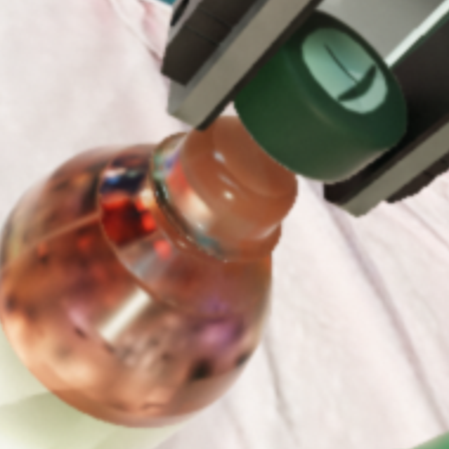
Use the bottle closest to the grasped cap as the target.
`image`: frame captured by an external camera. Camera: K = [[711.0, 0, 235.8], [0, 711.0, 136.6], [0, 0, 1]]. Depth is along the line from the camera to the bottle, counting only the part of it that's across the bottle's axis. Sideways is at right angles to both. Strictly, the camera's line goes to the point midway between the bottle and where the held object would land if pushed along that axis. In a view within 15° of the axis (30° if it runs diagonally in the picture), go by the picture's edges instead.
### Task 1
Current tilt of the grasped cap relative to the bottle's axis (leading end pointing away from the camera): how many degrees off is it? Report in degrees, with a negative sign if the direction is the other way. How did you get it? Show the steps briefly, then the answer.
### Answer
If it were straight, the grasped cap would be seen about 60° from end-on
It's seen about 55° from end-on
Its tail end leans 60 - 55 = 5° nearer to the camera, so its leading end points further from the camera
So: 5
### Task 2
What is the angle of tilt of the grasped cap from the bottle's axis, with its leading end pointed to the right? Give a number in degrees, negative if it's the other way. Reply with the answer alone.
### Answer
-4
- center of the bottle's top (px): [258, 153]
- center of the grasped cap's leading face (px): [290, 115]
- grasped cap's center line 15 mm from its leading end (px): [343, 69]
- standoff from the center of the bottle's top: 11.4 mm
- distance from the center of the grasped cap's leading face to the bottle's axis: 0.5 mm
